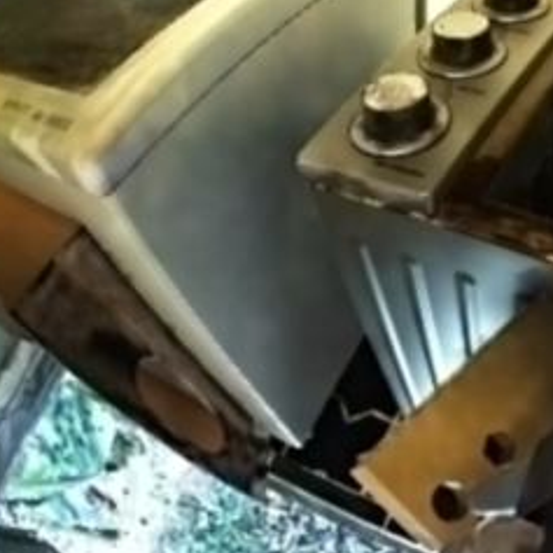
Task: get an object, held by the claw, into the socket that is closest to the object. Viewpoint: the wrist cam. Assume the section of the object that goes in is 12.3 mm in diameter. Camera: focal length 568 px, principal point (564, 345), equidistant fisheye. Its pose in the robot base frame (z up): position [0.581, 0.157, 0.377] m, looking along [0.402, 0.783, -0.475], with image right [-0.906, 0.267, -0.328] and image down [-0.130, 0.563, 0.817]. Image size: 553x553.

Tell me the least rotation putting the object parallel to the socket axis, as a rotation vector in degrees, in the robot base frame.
[-1, 2, -3]
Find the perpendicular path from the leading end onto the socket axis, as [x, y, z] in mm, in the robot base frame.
[1.2, -1.4, 0.8]
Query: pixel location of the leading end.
(480, 500)
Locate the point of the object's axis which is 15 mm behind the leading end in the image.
(498, 495)
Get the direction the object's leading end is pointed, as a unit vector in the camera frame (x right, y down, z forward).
[-0.48, 0.33, 0.81]
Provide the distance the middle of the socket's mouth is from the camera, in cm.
19.7 cm
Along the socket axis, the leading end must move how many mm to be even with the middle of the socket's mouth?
21.7 mm
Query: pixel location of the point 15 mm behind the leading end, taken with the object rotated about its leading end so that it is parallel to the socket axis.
(499, 498)
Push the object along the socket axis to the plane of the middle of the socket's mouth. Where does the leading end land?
(456, 502)
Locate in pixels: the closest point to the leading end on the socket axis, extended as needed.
(473, 500)
